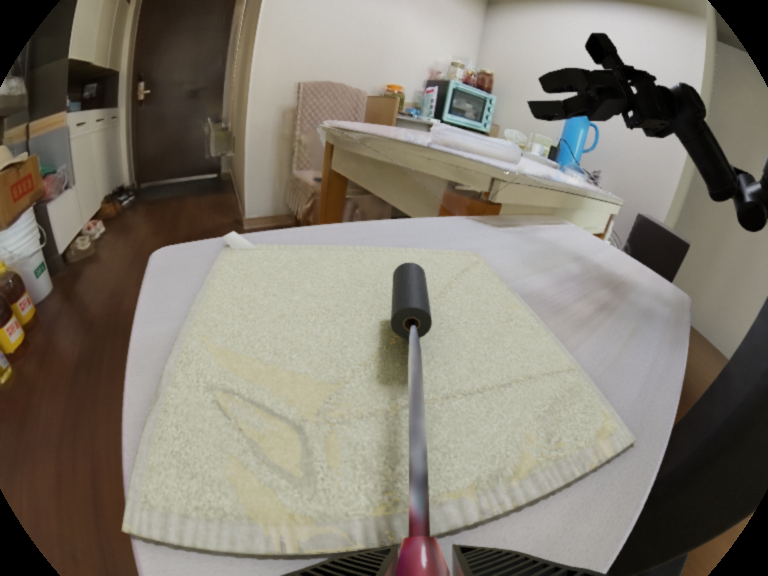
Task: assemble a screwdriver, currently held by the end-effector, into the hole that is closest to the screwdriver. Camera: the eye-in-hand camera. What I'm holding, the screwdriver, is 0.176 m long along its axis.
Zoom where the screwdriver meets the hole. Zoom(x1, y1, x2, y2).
zoom(360, 290, 460, 390)
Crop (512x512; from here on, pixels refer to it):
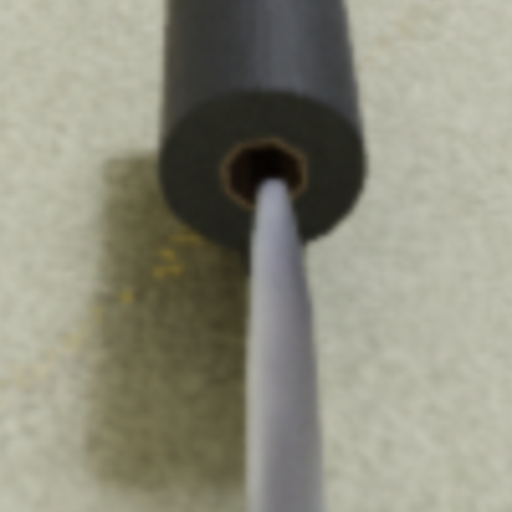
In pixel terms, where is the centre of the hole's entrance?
(263, 175)
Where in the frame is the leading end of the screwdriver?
(273, 188)
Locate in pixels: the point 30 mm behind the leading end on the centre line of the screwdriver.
(280, 422)
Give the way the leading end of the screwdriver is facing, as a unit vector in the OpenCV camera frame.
[0.06, -0.53, 0.85]
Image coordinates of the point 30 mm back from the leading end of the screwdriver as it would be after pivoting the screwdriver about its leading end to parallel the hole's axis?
(283, 421)
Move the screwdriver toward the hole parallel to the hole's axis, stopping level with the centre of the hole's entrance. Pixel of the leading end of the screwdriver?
(271, 141)
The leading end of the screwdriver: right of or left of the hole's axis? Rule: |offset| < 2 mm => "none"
none
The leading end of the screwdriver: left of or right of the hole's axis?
right
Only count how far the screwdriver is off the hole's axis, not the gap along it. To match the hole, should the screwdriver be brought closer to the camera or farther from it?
Farther
